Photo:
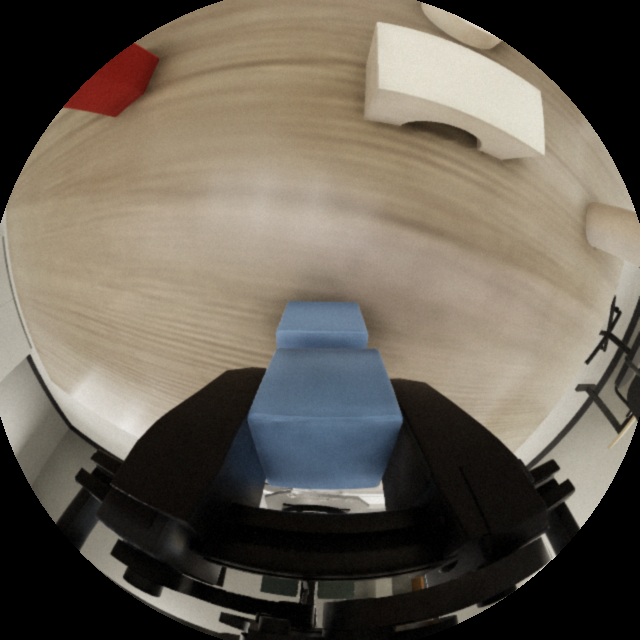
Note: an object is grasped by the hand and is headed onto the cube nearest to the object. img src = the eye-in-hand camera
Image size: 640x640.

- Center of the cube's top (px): (320, 370)
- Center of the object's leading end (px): (326, 388)
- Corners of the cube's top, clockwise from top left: (273, 331), (369, 334), (359, 399), (281, 397)
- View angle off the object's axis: 39.0 degrees
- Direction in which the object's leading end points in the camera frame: [0.03, -0.38, 0.93]
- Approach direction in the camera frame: [0.04, -0.46, 0.89]
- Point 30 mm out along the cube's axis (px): (316, 446)
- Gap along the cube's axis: 9 mm
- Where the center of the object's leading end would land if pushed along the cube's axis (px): (327, 369)
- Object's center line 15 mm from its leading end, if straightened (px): (325, 427)
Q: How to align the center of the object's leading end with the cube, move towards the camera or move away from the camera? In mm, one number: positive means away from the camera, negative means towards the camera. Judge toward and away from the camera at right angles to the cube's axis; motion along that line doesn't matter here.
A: 0
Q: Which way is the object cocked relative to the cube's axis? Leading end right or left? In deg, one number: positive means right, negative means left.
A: -0.5
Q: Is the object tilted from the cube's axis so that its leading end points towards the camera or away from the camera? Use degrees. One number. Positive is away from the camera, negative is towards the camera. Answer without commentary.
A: +5.3
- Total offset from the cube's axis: 2 mm
